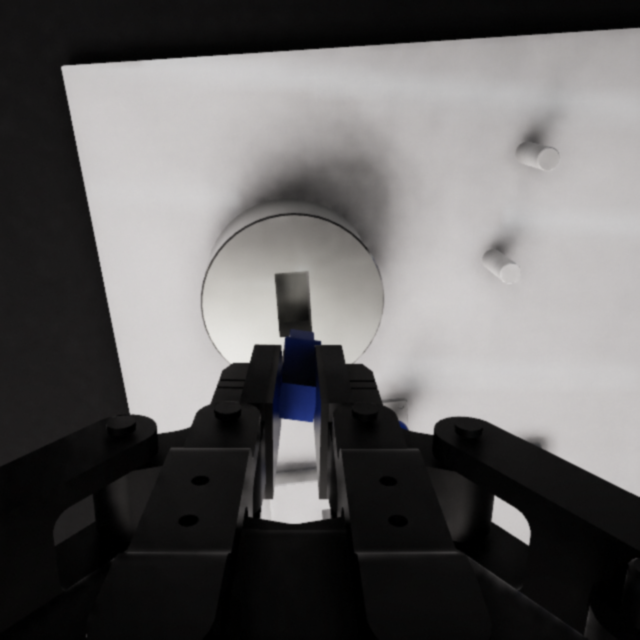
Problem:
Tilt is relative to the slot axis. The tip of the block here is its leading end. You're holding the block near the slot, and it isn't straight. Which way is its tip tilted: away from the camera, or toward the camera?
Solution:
away
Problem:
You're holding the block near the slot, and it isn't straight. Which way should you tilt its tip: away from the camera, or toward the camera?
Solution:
toward
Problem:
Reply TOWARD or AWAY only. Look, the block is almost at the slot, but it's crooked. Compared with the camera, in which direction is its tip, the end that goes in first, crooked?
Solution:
AWAY
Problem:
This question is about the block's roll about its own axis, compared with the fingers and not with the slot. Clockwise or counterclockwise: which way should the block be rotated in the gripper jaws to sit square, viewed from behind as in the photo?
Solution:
Counterclockwise
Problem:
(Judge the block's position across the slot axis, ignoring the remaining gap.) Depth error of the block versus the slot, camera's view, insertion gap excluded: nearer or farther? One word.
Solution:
farther
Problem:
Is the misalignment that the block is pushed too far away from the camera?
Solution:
Yes
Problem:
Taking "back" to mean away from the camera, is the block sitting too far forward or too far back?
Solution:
too far back
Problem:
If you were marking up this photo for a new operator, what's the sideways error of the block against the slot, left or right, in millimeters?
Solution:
Left, 1.6 mm
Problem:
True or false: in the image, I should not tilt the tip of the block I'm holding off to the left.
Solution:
False
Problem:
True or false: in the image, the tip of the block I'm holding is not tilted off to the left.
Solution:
True
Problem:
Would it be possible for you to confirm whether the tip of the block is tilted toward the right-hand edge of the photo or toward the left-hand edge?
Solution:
It is tilted toward the right-hand edge.
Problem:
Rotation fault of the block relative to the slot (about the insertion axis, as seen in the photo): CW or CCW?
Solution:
CW
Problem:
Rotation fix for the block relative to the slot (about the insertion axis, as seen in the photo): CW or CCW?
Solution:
CCW
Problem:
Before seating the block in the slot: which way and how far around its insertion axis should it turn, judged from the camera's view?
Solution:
counterclockwise 12°
